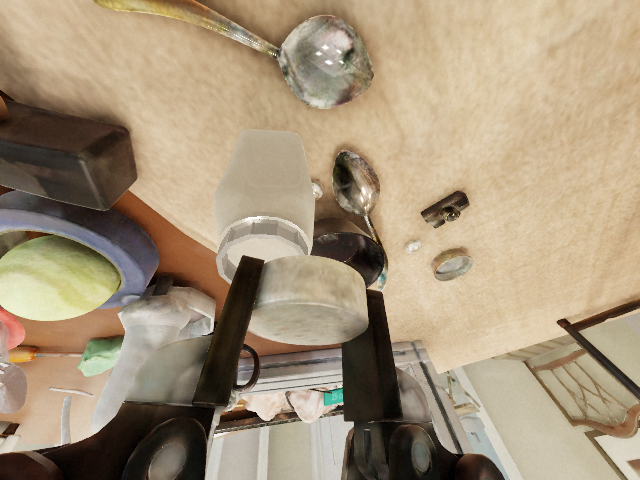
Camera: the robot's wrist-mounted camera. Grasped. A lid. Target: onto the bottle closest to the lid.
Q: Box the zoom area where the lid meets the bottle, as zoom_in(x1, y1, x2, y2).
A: zoom_in(140, 140, 440, 440)
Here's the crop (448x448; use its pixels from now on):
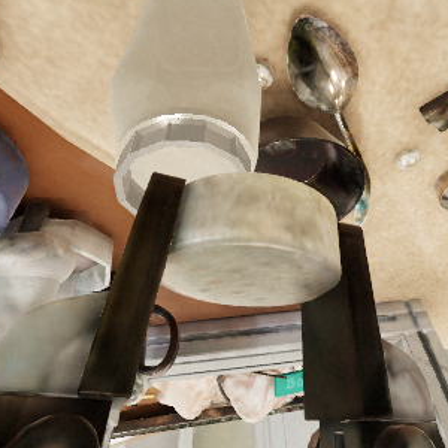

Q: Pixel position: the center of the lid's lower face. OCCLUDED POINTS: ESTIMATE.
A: [251, 217]

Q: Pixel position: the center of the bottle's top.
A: [185, 191]

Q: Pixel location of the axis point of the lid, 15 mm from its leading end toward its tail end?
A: [246, 278]

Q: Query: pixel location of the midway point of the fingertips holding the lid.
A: [249, 215]

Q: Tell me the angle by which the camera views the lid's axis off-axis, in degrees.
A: 62°

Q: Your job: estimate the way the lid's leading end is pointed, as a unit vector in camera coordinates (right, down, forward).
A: [0.04, -0.77, 0.63]

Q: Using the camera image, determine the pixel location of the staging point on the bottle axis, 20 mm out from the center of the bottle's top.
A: [179, 260]

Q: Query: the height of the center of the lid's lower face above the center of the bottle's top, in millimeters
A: 9.6 mm

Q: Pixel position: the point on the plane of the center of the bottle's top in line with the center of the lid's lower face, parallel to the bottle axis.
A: [248, 187]

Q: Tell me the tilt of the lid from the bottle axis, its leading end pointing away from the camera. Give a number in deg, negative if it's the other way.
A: -10

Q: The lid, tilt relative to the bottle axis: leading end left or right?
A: Right
